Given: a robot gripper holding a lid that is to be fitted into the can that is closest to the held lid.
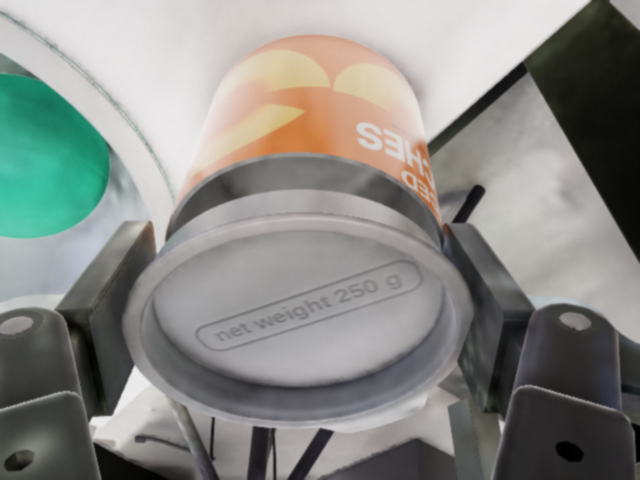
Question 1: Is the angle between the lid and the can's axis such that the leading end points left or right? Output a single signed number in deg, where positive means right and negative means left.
-5
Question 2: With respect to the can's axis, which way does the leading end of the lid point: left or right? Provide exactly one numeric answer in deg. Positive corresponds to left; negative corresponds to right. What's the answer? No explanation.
+5
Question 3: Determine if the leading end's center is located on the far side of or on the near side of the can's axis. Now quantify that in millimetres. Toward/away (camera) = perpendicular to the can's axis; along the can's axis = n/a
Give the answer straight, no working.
near side, 5 mm
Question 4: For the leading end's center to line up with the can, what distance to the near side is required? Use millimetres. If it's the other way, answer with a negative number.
-5
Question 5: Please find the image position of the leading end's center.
(300, 306)
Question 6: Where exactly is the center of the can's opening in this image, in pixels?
(305, 267)
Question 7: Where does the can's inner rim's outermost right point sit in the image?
(439, 278)
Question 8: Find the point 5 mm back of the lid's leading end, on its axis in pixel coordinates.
(300, 326)
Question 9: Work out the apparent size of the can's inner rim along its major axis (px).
271 px
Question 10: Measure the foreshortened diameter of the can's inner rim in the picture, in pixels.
189 px
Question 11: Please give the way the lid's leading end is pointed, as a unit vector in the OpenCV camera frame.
[-0.04, -0.69, 0.72]
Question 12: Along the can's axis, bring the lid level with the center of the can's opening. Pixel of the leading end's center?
(304, 252)
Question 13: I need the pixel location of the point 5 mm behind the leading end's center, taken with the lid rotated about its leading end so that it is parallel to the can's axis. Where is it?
(298, 326)
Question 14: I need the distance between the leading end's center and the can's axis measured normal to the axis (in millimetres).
5 mm
